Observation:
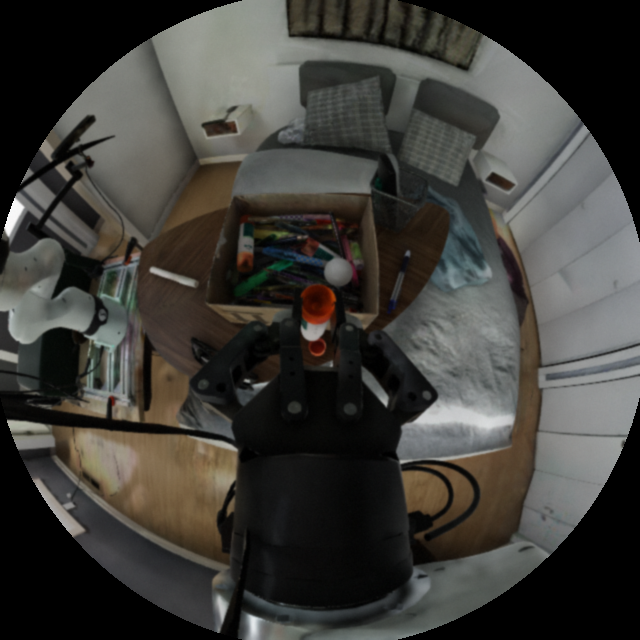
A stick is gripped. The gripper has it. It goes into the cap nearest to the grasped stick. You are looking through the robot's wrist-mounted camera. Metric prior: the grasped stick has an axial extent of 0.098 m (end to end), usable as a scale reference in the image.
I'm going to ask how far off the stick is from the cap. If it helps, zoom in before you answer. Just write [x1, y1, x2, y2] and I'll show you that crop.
[250, 280, 350, 380]
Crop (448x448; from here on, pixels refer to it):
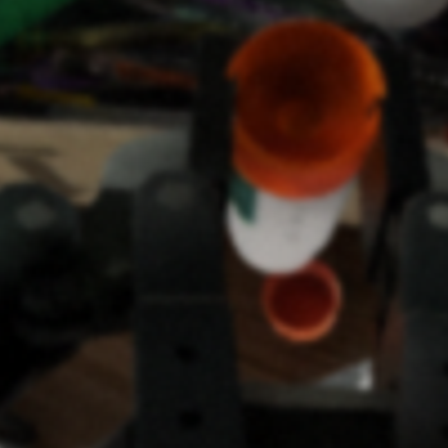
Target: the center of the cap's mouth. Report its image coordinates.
(301, 295)
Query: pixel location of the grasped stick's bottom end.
(277, 227)
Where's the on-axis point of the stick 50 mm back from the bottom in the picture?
(288, 173)
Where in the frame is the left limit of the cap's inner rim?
(265, 295)
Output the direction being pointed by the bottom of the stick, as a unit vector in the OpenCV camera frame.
[-0.08, 0.27, 0.96]
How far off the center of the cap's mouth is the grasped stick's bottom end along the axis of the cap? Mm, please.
Hard to tell when looking along the axis: about 83 to 118 mm. A side view would settle it.
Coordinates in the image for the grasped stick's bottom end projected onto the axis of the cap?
(295, 242)
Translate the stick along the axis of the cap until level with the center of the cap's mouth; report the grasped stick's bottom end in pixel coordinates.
(288, 283)
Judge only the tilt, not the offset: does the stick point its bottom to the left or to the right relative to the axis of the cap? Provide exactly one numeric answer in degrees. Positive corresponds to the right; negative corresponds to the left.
-5
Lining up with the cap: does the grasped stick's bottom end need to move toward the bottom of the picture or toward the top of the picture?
down
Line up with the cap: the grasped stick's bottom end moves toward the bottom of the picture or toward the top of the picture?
down
